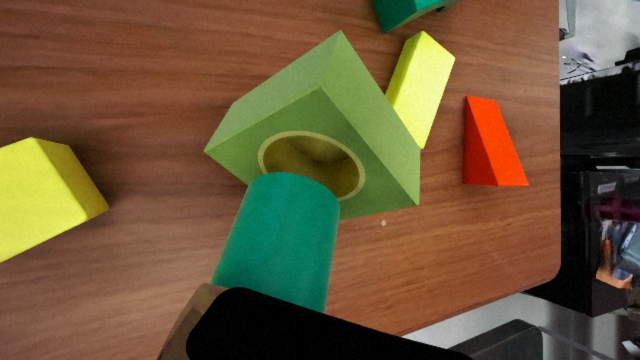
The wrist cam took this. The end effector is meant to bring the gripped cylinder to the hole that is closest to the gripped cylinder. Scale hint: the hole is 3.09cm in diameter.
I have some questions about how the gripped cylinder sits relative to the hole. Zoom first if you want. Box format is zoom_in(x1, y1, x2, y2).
zoom_in(200, 50, 450, 300)
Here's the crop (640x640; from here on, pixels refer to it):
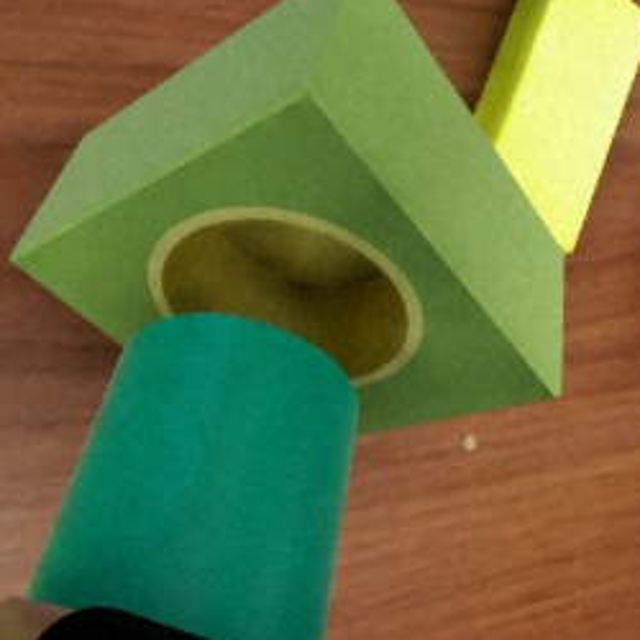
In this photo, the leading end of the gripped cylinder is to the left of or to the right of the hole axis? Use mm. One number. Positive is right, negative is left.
-2.1
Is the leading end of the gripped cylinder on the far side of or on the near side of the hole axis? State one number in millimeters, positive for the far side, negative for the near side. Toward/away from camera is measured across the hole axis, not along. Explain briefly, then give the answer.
Leading end at (240, 386), hole at (282, 311)
Gap along the axis ≈ 7.8 mm
Pushed straight in, it lands at (256, 337)
Its miss has a component of 32.6 px to the far side
Scale that way ≈ 4.62 px/mm
Offset = 32.6 / 4.62 = 7.1 mm
So: +7.1
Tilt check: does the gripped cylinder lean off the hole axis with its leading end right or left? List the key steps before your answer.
Leading end at (240, 386)
20 mm back along its center line: (196, 539)
If it were straight, that would be at (191, 538)
The difference has a component of 5.5 px right
At about 9.26 px/mm, that's 5.5 / 9.26 = 0.6 mm
Its back end leans asin(0.6 / 20) = 2° that way, so its leading end points left
So: Left
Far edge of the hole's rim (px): (261, 374)
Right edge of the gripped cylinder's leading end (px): (355, 419)
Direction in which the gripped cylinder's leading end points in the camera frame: [0.18, -0.78, 0.60]
